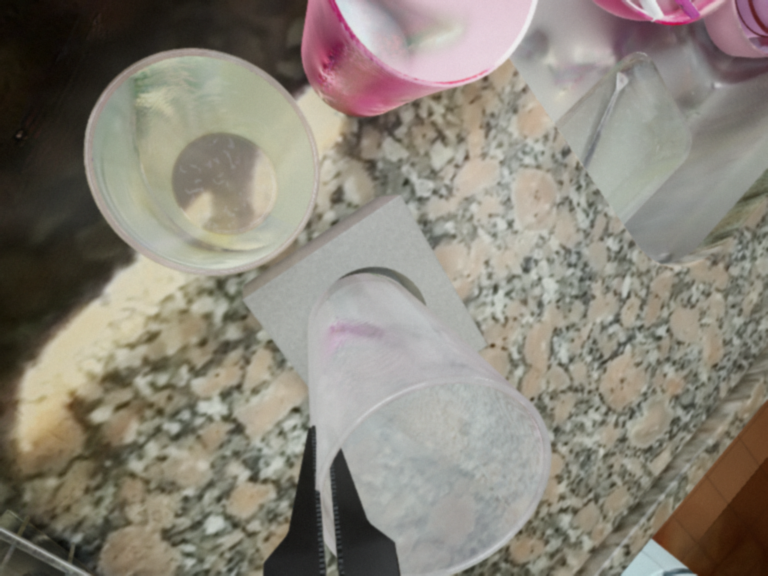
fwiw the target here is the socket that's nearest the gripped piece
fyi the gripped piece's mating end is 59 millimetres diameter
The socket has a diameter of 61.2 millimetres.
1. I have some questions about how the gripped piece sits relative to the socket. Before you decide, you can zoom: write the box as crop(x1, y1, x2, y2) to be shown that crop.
crop(190, 210, 550, 570)
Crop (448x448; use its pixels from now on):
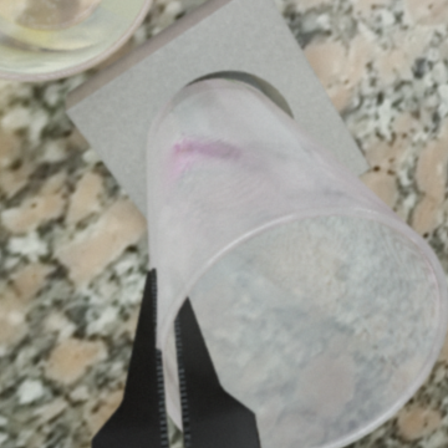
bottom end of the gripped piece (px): [215, 142]
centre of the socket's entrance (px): [227, 144]
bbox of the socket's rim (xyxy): [154, 71, 296, 214]
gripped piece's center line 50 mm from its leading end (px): [244, 203]
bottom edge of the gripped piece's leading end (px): [214, 203]
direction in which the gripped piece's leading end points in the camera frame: [-0.23, -0.31, 0.92]
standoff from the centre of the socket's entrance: 5.3 mm
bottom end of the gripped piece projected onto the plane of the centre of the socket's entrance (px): [212, 139]
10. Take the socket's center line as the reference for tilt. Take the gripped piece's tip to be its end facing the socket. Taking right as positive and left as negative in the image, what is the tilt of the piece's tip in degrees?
3°
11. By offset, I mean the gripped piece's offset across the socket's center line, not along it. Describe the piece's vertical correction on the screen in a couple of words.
Move it down
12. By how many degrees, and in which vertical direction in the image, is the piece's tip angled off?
9° up
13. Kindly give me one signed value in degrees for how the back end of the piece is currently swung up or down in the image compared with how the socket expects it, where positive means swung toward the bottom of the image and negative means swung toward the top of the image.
+9°
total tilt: 9°
